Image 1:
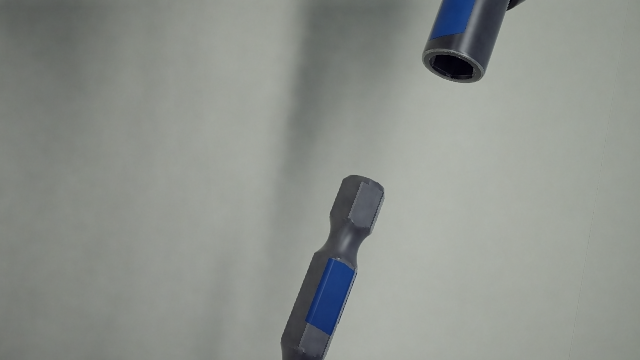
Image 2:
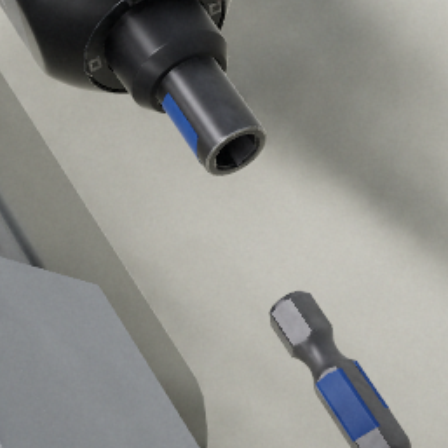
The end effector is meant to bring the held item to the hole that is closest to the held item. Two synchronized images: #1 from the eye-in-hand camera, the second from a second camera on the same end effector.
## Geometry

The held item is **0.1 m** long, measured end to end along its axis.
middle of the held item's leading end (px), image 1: (366, 181)
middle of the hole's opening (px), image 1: (452, 67)
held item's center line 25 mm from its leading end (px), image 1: (304, 345)
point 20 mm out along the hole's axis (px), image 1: (411, 182)
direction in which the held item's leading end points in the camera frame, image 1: [0.36, -0.91, 0.22]
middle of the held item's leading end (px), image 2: (286, 303)
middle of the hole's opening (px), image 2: (237, 152)
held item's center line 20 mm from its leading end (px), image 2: (365, 421)
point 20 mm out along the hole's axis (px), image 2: (309, 256)
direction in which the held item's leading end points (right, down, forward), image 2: [-0.53, -0.73, 0.43]
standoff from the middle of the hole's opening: 22.7 mm
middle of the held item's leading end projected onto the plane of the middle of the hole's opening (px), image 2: (205, 182)
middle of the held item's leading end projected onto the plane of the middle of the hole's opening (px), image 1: (415, 48)
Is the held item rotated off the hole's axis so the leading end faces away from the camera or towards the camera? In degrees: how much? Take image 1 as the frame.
towards, 0.7°
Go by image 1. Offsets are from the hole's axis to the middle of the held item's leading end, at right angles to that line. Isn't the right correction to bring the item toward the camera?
No
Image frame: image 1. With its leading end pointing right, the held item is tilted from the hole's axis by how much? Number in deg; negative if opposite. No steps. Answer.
0.6
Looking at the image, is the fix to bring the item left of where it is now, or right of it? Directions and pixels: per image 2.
The fix is to bring it right.
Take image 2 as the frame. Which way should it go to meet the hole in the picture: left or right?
Right
